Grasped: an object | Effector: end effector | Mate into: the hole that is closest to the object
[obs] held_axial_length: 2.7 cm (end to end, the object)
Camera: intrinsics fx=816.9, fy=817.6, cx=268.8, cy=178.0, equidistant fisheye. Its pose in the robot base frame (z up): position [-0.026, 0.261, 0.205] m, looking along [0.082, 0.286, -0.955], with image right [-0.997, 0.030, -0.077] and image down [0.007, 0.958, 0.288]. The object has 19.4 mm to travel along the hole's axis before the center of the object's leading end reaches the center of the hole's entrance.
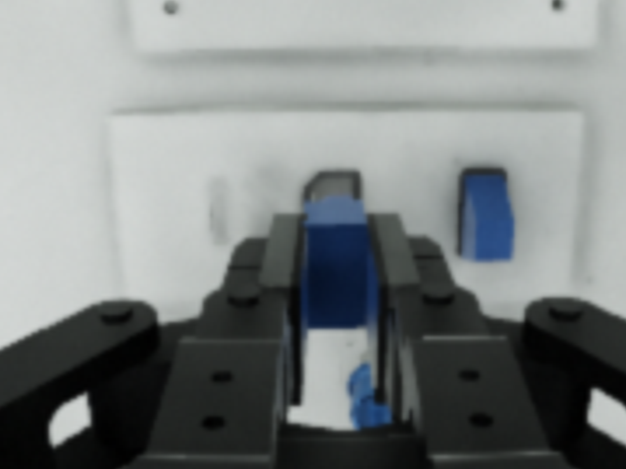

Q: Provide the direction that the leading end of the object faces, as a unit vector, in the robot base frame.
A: [0.02, 0.06, -1.00]

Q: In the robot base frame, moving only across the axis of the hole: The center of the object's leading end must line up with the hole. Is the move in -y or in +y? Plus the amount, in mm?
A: 2.5 mm +y

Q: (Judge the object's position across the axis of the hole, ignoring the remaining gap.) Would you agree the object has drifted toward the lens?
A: Yes

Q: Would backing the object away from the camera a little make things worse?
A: No

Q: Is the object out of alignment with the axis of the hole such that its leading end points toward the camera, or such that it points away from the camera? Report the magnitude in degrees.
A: 3° away

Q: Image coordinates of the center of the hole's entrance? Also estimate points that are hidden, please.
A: (332, 215)

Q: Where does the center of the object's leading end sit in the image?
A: (334, 234)

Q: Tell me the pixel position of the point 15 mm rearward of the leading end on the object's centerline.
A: (335, 256)

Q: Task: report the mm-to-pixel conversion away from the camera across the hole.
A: 3.9

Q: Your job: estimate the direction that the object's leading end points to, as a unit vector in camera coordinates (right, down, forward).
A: [0.06, -0.23, 0.97]

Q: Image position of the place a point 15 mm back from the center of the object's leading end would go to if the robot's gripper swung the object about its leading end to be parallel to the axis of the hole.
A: (333, 260)

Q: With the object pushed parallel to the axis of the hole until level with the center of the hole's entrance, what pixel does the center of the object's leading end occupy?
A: (334, 205)
